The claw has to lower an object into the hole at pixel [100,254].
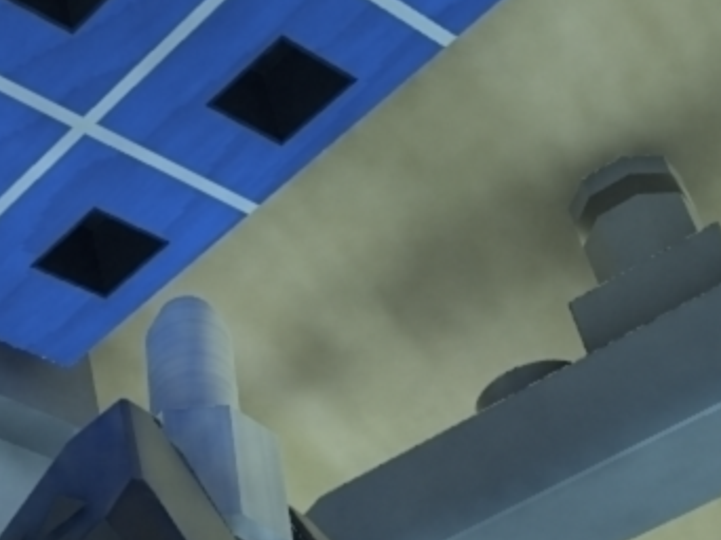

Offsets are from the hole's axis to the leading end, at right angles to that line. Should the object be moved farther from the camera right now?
Yes

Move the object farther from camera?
Yes

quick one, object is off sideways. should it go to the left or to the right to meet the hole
to the left

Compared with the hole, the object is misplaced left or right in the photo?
Right

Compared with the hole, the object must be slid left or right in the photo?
Left

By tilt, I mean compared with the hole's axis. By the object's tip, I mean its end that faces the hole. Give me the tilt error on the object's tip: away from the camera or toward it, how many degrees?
Away from the camera, 12°

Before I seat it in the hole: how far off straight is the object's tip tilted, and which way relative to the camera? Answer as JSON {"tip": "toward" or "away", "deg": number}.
{"tip": "away", "deg": 12}

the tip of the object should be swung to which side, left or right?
left

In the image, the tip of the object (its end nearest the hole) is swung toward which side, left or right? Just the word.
right

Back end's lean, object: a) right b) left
b
